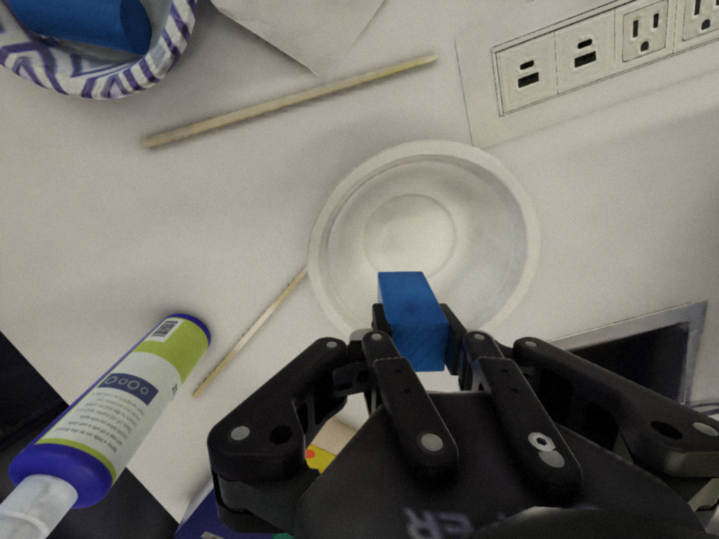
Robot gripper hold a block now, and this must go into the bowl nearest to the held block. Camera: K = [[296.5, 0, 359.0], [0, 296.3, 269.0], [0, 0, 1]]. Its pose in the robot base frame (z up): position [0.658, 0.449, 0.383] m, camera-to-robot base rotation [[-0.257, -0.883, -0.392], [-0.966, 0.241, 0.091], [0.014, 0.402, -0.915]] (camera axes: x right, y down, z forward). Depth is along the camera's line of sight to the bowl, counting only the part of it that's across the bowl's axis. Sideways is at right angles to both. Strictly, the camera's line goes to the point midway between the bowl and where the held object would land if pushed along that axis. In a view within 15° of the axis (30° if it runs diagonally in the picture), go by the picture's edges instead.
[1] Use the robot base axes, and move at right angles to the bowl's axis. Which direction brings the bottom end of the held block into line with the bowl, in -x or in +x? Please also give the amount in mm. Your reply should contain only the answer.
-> +x, 11.7 mm
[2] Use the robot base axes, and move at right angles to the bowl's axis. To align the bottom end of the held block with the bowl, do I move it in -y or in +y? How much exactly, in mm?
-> -y, 19.6 mm
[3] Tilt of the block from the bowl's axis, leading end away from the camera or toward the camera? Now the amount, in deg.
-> 0°
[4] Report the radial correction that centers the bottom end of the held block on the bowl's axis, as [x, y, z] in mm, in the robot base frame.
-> [11.7, -19.6, 0.0]
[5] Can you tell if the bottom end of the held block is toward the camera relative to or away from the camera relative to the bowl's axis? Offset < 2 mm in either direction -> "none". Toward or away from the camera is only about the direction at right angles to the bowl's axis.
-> away
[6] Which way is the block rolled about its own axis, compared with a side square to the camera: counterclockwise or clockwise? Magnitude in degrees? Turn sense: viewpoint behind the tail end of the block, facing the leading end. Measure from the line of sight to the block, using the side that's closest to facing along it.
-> clockwise, 17°
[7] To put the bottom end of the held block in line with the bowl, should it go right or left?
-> right
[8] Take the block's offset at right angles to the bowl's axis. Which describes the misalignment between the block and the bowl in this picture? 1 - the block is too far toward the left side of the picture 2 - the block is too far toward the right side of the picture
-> 1
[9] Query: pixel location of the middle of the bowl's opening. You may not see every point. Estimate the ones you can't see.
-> [422, 264]
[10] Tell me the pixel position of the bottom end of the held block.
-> [399, 291]
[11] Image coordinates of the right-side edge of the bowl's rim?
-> [526, 223]
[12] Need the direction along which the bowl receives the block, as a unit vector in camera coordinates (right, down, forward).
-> [-0.01, -0.40, 0.92]
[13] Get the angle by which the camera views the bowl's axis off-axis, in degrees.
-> 26°
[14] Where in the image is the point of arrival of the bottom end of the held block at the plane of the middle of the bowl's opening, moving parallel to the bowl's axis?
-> [398, 286]
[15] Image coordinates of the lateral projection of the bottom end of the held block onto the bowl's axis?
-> [425, 268]
